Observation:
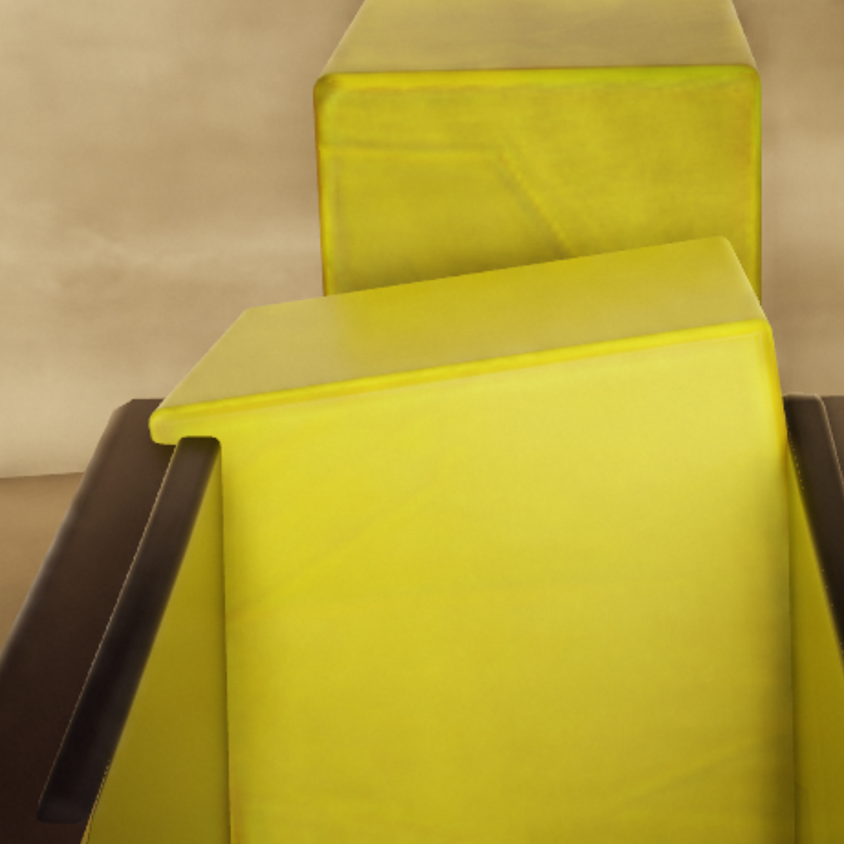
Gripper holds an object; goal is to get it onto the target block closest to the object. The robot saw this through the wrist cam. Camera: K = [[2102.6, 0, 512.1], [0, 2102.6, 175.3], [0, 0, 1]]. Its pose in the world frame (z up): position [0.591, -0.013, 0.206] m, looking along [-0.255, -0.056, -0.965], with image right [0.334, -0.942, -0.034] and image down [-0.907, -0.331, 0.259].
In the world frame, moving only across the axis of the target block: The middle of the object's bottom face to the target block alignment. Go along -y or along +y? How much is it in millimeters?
+y, 2.2 mm
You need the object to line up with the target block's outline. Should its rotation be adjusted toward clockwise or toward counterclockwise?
It should be adjusted toward clockwise.
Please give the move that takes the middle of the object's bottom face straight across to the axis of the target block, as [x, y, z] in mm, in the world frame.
[8.7, 2.2, 0.0]
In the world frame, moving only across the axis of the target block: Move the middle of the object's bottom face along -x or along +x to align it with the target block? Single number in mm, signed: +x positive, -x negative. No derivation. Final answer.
8.7
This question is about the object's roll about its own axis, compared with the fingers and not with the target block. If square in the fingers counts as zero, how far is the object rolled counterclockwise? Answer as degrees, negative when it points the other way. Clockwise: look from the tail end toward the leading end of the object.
9
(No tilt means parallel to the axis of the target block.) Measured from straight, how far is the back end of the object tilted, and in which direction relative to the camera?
8°, toward the camera
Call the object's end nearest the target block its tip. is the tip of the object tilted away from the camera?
yes
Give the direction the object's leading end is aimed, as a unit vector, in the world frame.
[-0.14, -0.05, -0.99]
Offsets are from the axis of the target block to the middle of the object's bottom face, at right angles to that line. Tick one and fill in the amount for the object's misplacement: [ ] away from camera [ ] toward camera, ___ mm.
Away from camera, 9.0 mm
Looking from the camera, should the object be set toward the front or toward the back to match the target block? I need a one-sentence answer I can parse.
It should be set toward the front.
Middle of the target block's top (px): (540, 286)
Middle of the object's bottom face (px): (521, 506)
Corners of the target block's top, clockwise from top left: (307, 76), (764, 66), (763, 488), (330, 493)
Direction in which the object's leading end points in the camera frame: [0.03, -0.12, 0.99]
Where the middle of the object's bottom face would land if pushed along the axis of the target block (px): (528, 414)
